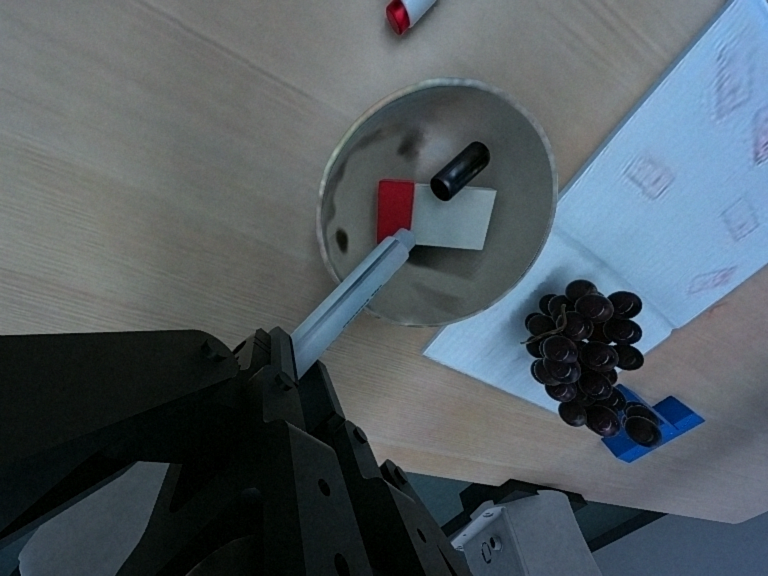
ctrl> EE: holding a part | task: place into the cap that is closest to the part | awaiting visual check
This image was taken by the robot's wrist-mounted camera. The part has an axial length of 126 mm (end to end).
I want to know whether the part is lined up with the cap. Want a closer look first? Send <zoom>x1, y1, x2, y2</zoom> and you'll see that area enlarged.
<zoom>340, 160, 520, 340</zoom>
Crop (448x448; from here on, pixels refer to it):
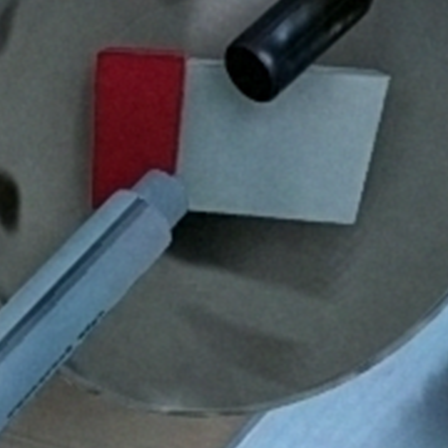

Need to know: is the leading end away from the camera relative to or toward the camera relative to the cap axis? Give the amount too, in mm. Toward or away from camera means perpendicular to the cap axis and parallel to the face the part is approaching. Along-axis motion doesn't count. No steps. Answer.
Away, 1.0 mm

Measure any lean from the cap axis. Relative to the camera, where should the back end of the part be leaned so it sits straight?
Away from the camera

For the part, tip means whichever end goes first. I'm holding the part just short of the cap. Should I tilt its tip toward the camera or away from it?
Toward the camera.

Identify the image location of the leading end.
(182, 176)

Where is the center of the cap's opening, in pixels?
(248, 75)

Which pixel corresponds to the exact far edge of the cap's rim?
(236, 86)

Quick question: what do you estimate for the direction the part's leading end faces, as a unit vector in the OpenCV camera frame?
[0.63, -0.71, 0.32]

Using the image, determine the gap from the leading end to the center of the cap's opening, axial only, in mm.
25.0 mm

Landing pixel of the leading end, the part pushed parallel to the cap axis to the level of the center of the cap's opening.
(265, 99)
